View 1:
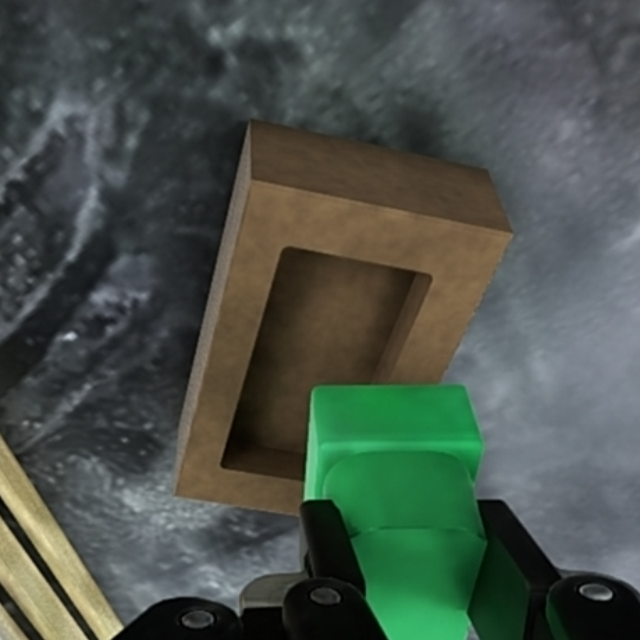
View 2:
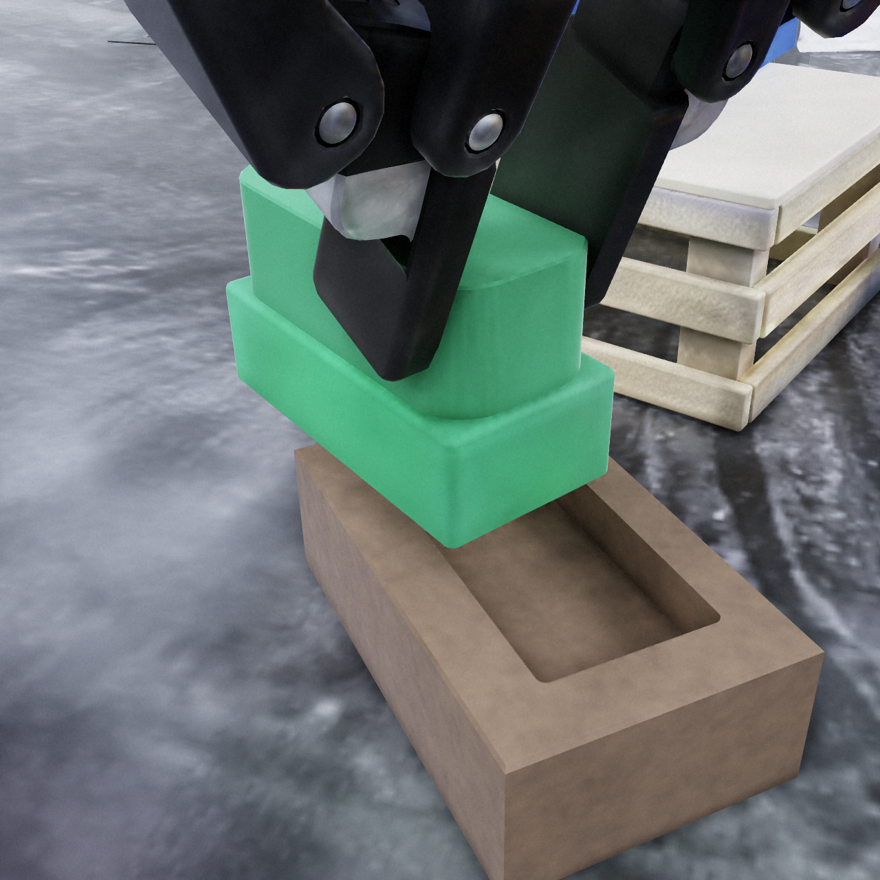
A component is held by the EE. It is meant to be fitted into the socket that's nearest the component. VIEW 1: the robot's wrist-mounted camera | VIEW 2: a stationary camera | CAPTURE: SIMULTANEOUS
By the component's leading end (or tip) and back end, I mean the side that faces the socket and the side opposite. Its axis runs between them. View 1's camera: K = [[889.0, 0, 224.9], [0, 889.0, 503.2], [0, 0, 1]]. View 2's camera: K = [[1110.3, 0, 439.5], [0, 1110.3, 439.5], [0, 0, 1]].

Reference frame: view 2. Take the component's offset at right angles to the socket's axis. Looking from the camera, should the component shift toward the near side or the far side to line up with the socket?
Near side
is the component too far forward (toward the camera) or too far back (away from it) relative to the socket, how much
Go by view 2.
too far back, 5.4 mm
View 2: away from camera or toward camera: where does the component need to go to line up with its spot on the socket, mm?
toward camera, 5.4 mm
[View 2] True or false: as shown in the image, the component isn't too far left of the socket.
False
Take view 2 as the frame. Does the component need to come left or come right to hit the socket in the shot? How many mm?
Right, 20.7 mm
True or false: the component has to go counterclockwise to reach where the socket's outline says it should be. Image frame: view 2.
False.
